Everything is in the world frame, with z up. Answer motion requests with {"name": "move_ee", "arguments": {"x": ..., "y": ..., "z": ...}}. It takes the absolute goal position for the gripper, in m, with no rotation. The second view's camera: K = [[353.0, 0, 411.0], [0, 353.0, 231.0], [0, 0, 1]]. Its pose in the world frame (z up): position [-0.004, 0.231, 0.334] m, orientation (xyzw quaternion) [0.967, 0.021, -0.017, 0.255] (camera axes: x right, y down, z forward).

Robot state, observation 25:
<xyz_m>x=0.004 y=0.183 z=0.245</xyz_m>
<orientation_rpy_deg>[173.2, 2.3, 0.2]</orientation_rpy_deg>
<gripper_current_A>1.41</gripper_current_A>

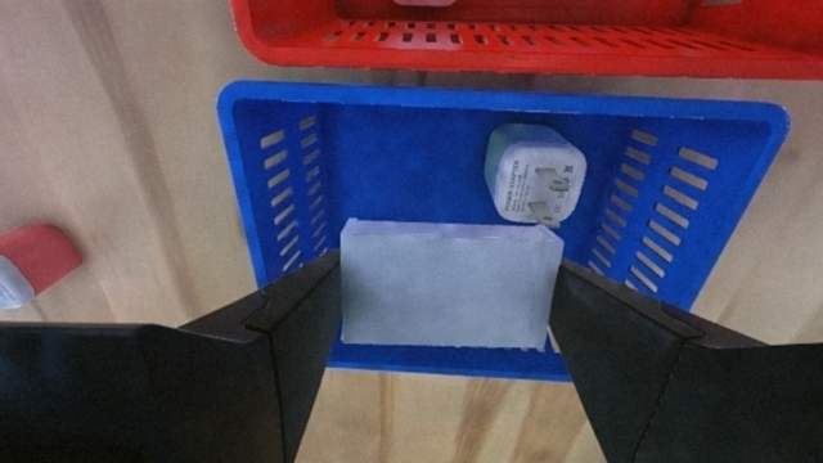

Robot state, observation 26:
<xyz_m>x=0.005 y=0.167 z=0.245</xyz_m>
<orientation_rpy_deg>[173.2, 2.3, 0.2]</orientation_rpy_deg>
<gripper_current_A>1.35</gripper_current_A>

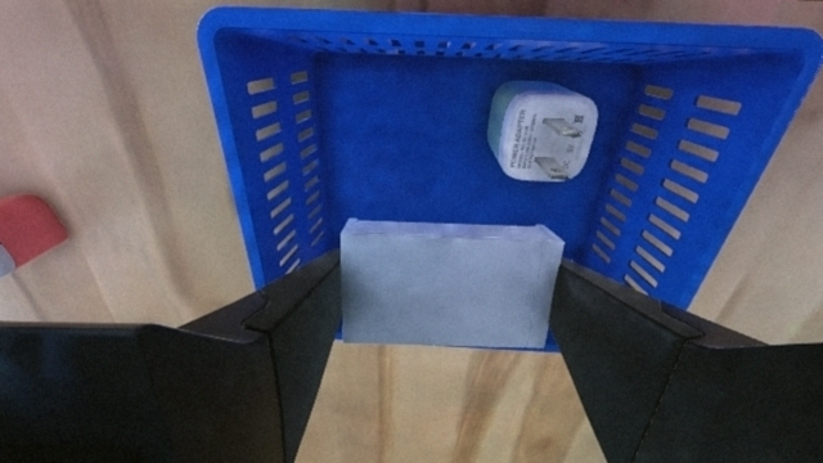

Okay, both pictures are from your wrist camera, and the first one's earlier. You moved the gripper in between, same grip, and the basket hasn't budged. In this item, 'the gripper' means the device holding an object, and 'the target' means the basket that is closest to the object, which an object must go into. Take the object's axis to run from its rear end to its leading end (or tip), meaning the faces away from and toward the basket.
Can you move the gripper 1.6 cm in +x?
{"name": "move_ee", "arguments": {"x": 0.021, "y": 0.167, "z": 0.245}}

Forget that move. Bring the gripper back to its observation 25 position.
{"name": "move_ee", "arguments": {"x": 0.004, "y": 0.183, "z": 0.245}}

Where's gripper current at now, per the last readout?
1.35 A
